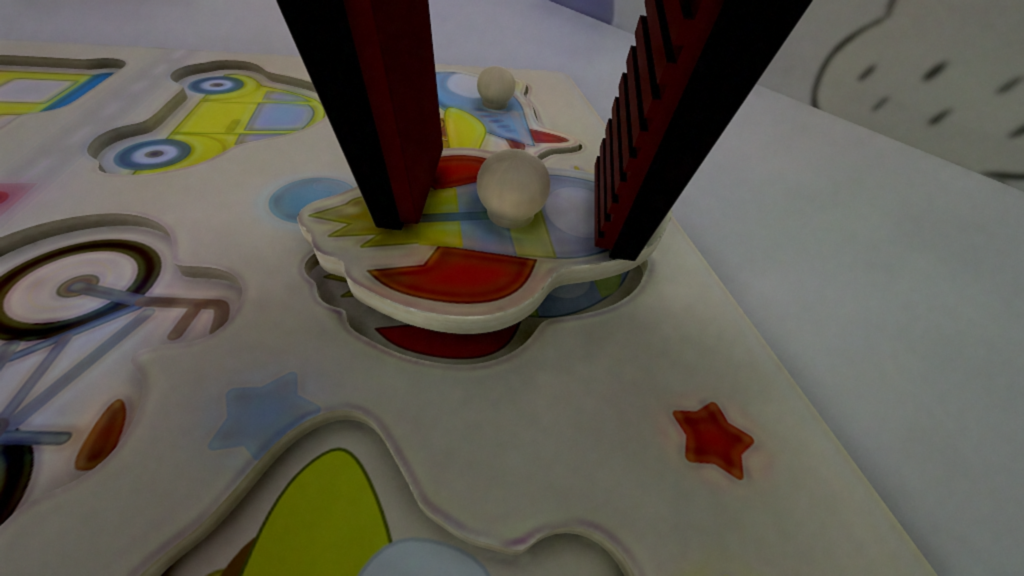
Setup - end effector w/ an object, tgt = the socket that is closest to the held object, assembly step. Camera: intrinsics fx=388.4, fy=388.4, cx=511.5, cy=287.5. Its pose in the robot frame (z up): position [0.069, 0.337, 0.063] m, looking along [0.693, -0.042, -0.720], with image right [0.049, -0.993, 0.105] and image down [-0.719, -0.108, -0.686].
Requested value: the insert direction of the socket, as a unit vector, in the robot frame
[0.00, 0.00, -1.00]
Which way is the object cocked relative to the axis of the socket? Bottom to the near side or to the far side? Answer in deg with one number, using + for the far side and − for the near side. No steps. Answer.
4
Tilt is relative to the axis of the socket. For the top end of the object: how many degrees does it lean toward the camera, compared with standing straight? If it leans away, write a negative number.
+4°
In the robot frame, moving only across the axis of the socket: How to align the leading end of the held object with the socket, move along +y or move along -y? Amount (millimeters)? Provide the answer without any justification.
+y, 0.9 mm
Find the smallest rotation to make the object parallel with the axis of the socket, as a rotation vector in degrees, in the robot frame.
[1, 4, 0]
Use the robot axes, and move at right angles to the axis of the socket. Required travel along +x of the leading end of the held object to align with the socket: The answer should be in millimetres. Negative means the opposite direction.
-0.8
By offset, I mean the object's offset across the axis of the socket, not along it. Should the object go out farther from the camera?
No
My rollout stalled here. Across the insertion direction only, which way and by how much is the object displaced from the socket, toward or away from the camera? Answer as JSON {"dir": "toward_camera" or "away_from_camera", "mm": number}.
{"dir": "away_from_camera", "mm": 0.8}
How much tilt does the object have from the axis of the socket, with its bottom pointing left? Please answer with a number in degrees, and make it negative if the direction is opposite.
-1
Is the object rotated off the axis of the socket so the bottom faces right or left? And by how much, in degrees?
Right, 1°
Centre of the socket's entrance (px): [485, 264]
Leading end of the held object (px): [493, 232]
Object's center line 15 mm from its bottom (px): [497, 165]
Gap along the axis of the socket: 8.1 mm
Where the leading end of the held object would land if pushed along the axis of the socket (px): [490, 262]
